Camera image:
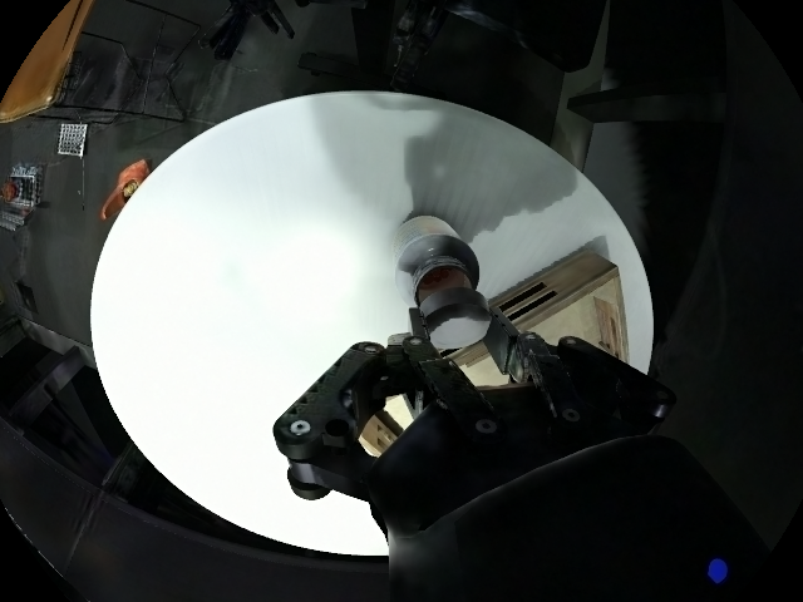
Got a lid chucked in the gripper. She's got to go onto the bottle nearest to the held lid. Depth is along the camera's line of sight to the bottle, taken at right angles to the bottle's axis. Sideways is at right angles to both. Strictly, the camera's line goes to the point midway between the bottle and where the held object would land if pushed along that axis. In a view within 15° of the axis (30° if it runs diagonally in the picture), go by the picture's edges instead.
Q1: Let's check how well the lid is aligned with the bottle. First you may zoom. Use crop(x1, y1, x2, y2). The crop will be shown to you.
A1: crop(400, 240, 540, 380)
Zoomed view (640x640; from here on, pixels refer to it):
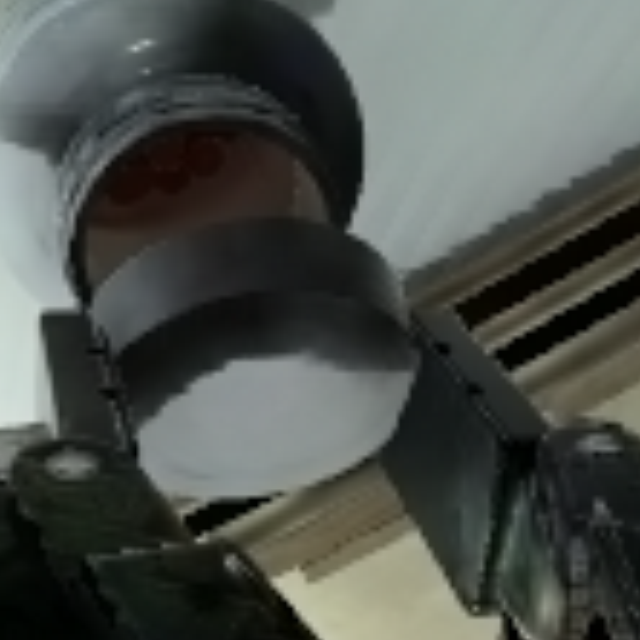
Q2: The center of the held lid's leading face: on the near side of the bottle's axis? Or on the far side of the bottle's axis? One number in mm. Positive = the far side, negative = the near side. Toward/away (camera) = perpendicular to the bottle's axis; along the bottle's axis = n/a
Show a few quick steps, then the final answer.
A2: Leading end at (243, 333), bottle at (208, 246)
Gap along the axis ≈ 9.6 mm
Pushed straight on, it lands at (227, 297)
Its miss has a component of 54.4 px to the far side
Scale that way ≈ 6.95 px/mm
Offset = 54.4 / 6.95 = 7.8 mm
=> 7.8
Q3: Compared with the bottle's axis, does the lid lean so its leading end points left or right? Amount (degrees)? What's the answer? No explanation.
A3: 9° right
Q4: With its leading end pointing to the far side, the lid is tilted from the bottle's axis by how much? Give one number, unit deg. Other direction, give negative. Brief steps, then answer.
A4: Leading end at (243, 333)
10 mm back along its center line: (256, 397)
If it were straight, that would be at (261, 374)
The difference has a component of 22.0 px to the far side
At about 7.16 px/mm, that's 22.0 / 7.16 = 3.1 mm
Its rear end leans asin(3.1 / 10) = 18° that way, so its leading end points to the near side
=> -18
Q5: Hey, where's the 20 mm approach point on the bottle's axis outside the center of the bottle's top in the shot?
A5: (241, 321)
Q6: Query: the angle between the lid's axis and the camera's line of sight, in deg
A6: 50
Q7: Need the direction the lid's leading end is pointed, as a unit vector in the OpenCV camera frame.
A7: [-0.04, -0.72, 0.69]
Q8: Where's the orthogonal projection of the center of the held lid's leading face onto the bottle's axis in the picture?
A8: (223, 280)
